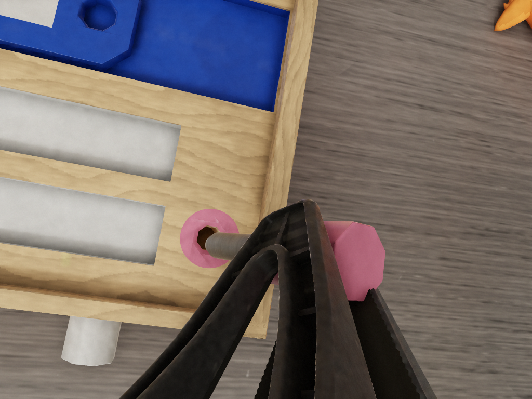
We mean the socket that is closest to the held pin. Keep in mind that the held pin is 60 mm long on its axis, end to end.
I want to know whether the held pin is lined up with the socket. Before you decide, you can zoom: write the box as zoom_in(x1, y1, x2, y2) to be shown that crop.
zoom_in(180, 190, 280, 290)
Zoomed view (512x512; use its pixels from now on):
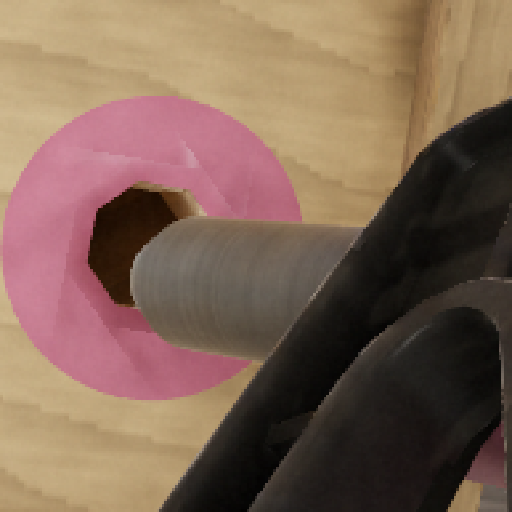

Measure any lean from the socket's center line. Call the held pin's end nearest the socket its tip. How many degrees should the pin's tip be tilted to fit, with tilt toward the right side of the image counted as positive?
24°

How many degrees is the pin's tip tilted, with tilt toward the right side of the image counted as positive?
-24°

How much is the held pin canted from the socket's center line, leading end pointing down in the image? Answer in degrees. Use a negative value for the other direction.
-3

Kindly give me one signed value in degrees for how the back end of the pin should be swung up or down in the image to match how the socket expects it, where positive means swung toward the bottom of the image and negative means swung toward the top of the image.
-3°

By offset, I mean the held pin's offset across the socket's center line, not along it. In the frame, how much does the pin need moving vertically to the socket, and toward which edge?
2 mm, toward the top edge

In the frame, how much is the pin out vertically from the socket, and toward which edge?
2 mm, toward the bottom edge
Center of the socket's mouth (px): (155, 247)
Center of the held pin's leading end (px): (165, 279)
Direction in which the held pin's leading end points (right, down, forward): [-0.59, 0.03, 0.81]
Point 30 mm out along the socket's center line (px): (194, 247)
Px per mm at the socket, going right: 13.8

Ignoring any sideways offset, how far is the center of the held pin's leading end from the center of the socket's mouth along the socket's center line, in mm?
Unclear from nearly end-on: roughly 20 to 36 mm. A side view would help.
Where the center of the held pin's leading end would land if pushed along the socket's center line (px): (139, 274)
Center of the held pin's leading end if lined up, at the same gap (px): (183, 247)
